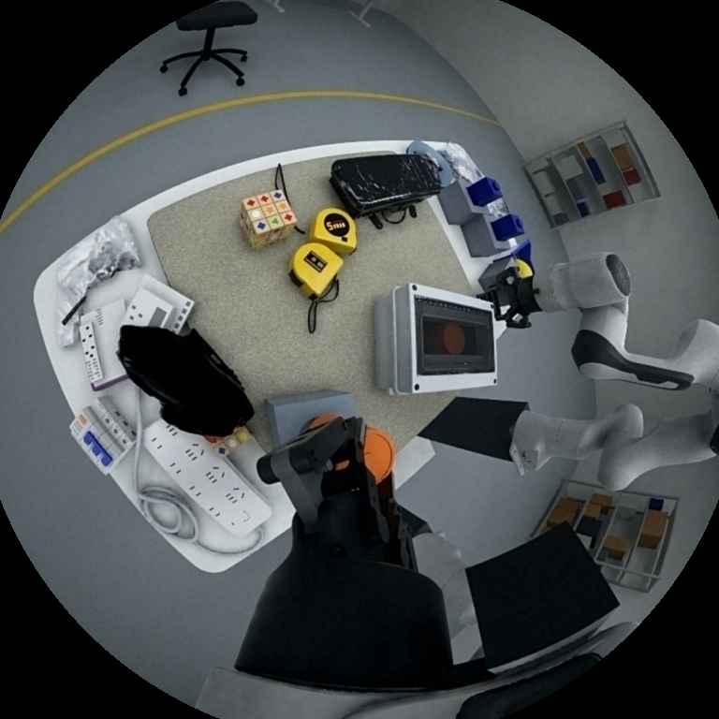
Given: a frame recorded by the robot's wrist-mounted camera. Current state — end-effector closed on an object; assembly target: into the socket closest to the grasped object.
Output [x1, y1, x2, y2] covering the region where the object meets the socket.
[270, 380, 380, 490]
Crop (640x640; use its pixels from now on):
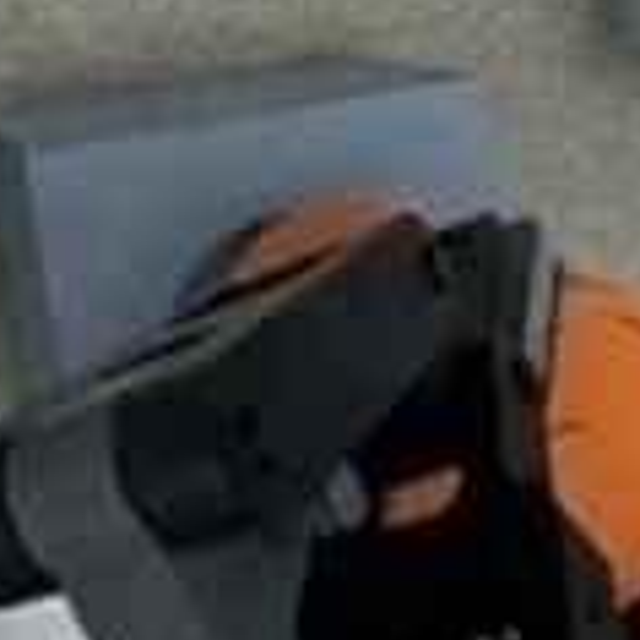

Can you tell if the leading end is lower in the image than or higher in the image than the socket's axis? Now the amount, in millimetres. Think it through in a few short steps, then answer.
Leading end at (350, 330), socket at (298, 349)
Gap along the axis ≈ 26.7 mm
Pushed straight in, it lands at (299, 298)
Its miss has a component of 50.4 px toward the top of the picture
Scale that way ≈ 5.1 px/mm
Offset = 50.4 / 5.1 = 9.9 mm
Answer: higher, 9.9 mm
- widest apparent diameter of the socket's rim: 271 px
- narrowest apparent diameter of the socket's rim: 251 px
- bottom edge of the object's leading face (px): (353, 461)
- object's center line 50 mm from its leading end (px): (470, 408)
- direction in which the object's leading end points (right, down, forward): [-0.44, 0.04, 0.90]
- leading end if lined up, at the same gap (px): (349, 385)
